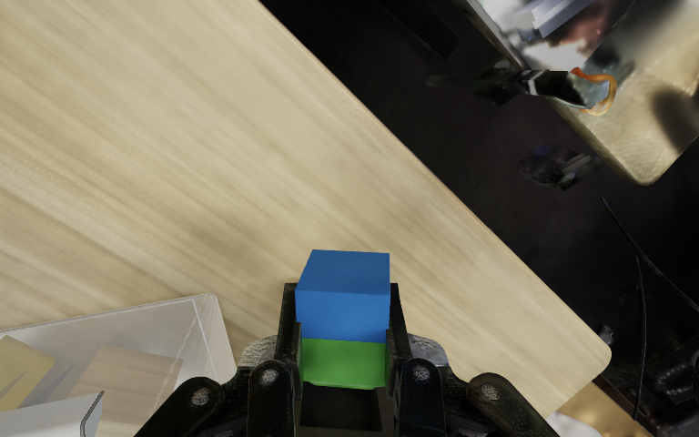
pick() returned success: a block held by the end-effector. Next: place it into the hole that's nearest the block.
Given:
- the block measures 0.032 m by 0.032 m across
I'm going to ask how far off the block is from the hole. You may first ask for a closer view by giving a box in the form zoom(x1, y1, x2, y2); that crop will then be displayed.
zoom(190, 197, 430, 437)
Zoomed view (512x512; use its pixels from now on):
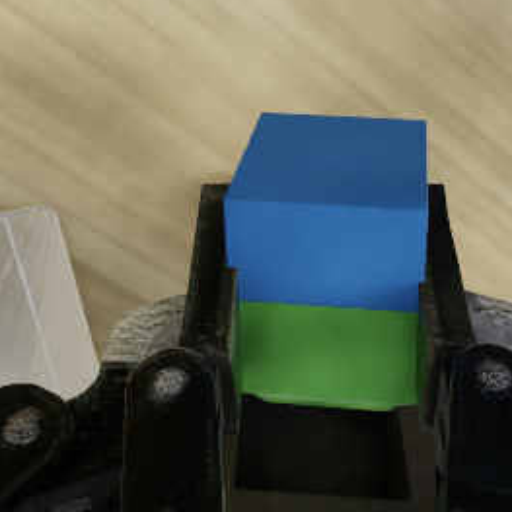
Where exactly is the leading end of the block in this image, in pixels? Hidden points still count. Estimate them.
[333, 354]
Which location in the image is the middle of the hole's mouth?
[321, 423]
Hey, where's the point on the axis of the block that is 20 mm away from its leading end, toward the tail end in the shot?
[334, 268]
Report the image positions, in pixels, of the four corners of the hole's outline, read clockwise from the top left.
[245, 357], [392, 370], [411, 501], [233, 488]
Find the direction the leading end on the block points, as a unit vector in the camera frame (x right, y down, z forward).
[-0.01, 0.94, 0.35]
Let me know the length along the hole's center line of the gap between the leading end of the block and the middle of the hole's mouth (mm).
17.7
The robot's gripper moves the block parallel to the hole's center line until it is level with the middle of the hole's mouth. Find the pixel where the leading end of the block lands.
[320, 424]
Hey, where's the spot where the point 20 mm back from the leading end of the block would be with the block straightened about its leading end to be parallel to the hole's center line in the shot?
[349, 268]
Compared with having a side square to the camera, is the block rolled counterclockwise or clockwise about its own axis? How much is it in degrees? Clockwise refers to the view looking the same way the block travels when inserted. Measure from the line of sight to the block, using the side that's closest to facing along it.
6° clockwise
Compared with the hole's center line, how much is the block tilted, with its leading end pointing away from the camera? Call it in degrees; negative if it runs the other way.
2
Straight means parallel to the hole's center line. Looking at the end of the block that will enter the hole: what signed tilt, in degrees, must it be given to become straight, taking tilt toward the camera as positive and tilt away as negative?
2°
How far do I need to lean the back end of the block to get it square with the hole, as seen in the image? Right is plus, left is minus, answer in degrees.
8°
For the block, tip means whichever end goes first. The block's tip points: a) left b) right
b
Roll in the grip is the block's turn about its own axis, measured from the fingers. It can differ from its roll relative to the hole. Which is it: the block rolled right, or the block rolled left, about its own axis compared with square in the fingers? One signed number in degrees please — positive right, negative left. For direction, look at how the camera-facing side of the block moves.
-7
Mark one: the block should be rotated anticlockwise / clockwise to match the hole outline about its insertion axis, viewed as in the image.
anticlockwise
